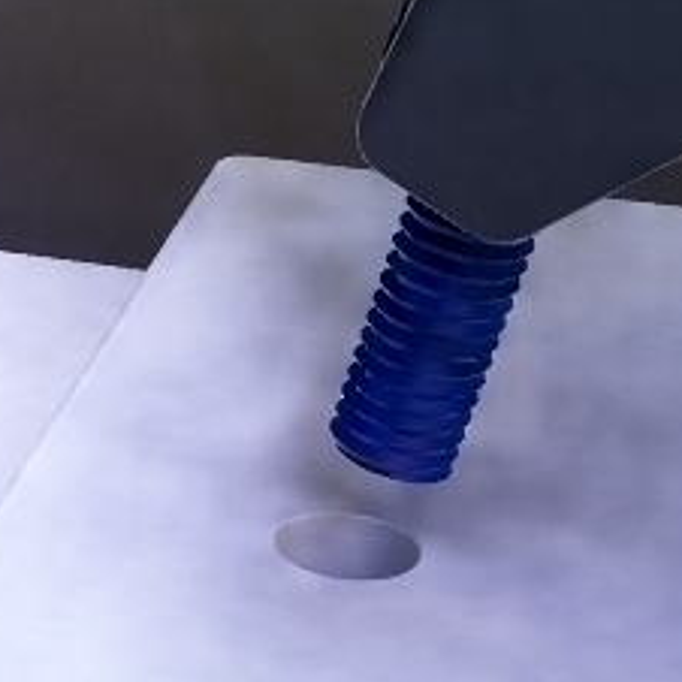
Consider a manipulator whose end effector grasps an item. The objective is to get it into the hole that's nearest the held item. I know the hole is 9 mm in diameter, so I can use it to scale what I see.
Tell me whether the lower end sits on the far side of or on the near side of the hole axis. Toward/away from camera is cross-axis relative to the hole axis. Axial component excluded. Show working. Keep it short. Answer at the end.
Lower end at (388, 451), hole at (347, 544)
Gap along the axis ≈ 5.7 mm
Pushed straight in, it lands at (378, 532)
Its miss has a component of 15.6 px to the far side
Scale that way ≈ 7.09 px/mm
Offset = 15.6 / 7.09 = 2.2 mm
Answer: far side
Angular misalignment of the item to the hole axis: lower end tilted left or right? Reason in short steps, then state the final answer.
Lower end at (388, 451)
10 mm back along its center line: (439, 309)
If it were straight, that would be at (408, 303)
The difference has a component of 31.5 px right
At about 16.85 px/mm, that's 31.5 / 16.85 = 1.9 mm
Its rear end leans asin(1.9 / 10) = 11° that way, so its lower end points left
Answer: left
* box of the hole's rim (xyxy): [275, 511, 420, 578]
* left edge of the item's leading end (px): (326, 433)
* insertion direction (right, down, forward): [-0.01, 0.88, 0.47]
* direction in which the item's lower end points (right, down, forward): [-0.19, 0.84, 0.50]
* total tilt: 11°
